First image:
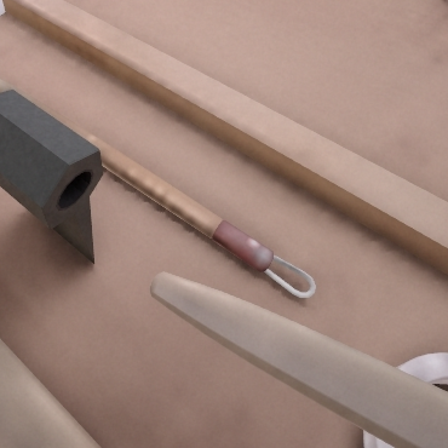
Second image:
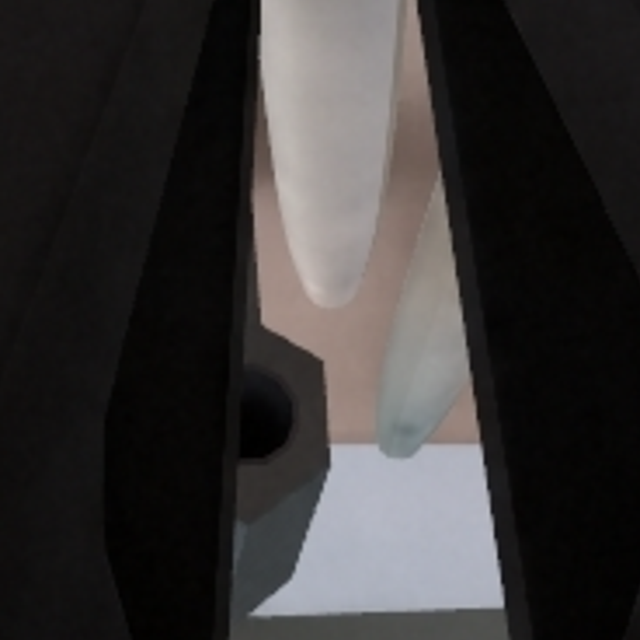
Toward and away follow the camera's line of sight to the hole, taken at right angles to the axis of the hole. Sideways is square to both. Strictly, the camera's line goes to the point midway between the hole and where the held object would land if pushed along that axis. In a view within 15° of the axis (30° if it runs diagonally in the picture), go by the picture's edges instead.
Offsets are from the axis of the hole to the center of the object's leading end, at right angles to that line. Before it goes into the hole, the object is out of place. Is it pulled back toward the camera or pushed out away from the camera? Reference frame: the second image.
Pushed out
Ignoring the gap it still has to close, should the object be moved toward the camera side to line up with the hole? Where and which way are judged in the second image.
Yes
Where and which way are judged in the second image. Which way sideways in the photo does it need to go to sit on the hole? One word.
left
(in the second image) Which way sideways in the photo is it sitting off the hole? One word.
right
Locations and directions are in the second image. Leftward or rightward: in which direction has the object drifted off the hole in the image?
Rightward
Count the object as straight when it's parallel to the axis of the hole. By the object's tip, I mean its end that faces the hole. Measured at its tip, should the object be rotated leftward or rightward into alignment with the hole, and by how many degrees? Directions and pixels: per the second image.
Leftward, 8°
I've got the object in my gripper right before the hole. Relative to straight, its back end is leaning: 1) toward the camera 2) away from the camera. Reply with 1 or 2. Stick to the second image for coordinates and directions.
1
